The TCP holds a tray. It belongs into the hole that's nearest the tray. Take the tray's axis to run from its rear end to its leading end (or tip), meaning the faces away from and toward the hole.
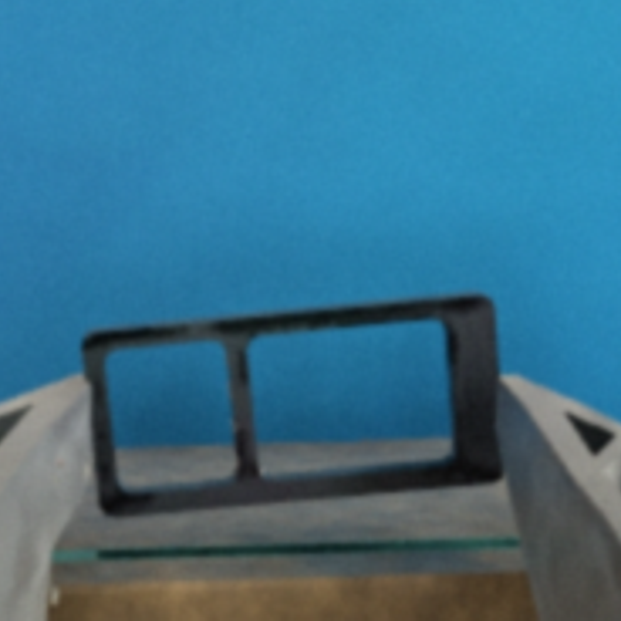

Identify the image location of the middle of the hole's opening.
(306, 548)

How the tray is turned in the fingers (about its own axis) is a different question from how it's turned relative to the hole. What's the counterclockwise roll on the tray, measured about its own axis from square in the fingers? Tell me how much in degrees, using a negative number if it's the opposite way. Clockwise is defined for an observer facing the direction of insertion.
9

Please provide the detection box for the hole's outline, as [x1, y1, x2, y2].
[92, 537, 522, 559]

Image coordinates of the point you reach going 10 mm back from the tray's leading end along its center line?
(298, 365)

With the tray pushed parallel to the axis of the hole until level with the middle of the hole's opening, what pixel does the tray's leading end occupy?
(307, 557)

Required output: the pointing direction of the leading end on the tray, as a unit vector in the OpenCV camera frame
[0.05, 1.00, 0.06]

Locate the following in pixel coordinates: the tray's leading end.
(304, 497)

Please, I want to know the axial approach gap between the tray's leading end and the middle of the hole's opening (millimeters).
4

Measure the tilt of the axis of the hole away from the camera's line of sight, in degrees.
76

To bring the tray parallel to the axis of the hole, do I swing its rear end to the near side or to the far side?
Far side

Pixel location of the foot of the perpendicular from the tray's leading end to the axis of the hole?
(304, 489)

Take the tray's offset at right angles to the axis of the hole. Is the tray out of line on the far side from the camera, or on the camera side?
On the camera side, 3 mm.

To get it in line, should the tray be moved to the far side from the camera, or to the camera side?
To the far side from the camera, 3 mm.

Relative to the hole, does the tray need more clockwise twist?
Yes.

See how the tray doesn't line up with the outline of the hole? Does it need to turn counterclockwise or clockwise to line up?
clockwise

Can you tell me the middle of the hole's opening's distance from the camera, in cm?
12.5 cm

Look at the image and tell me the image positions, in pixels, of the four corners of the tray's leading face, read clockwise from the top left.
(99, 512), (501, 476), (506, 482), (100, 519)

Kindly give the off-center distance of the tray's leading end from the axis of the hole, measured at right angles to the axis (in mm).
3
